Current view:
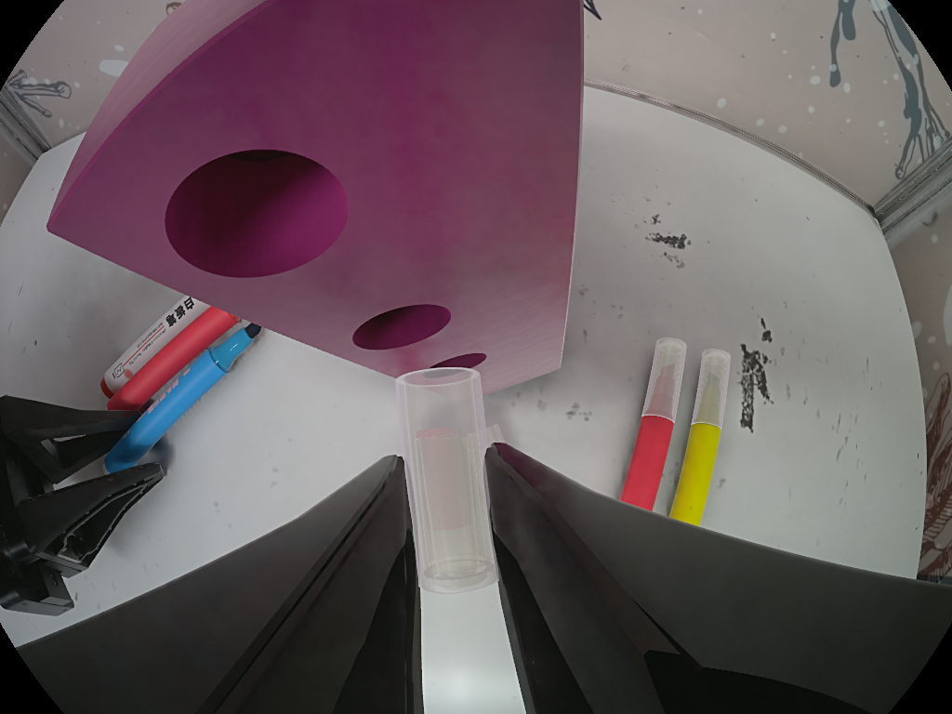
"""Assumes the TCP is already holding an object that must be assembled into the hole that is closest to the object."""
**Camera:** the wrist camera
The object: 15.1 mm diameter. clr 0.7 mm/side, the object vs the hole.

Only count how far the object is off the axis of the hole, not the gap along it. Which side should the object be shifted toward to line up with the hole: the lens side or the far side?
the lens side

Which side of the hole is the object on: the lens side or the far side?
the far side

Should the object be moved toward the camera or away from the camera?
toward the camera

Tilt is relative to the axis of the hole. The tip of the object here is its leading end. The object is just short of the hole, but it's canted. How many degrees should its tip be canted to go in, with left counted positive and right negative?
+11°

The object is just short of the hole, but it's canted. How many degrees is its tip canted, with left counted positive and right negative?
-11°

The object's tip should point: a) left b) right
a

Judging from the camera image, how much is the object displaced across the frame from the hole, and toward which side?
3.5 mm toward the right

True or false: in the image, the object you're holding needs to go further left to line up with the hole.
True
